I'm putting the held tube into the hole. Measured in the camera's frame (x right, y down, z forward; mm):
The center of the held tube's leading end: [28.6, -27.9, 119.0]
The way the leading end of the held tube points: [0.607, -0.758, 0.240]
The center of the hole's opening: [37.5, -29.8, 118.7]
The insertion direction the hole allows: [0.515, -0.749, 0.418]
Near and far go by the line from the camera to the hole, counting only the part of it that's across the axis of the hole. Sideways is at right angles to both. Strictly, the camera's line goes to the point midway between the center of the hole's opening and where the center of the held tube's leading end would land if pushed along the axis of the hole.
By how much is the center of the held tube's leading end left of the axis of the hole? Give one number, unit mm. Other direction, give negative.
7
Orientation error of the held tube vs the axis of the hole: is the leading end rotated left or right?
Right
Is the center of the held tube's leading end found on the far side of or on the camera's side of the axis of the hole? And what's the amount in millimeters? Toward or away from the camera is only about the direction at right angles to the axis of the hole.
Far side, 2 mm
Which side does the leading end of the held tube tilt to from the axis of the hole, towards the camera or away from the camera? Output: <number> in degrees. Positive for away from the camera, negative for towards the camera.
-10.2
